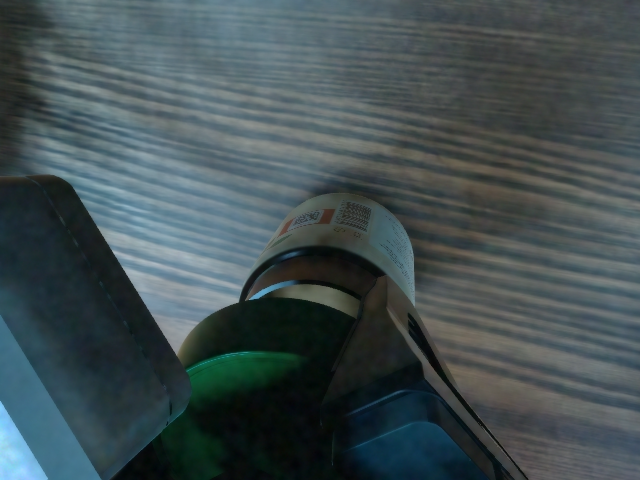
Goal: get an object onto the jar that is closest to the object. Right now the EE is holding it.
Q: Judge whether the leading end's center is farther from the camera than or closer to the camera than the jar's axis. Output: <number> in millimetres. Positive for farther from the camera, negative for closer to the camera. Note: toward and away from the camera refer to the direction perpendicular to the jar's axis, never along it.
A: -6.4
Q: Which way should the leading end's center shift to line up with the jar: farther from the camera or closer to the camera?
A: Farther
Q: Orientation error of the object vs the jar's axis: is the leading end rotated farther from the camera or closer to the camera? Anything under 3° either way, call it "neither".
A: Closer
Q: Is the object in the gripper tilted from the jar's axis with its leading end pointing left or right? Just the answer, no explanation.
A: Left
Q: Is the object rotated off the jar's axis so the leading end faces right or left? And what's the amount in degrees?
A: Left, 5°
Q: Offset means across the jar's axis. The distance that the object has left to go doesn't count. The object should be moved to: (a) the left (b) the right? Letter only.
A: b
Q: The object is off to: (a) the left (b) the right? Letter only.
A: a
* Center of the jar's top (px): [313, 357]
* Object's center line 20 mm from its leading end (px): [277, 451]
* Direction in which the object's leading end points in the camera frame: [0.11, -0.48, 0.87]
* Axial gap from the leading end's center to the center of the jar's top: 28.1 mm
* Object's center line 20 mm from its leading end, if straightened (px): [272, 445]
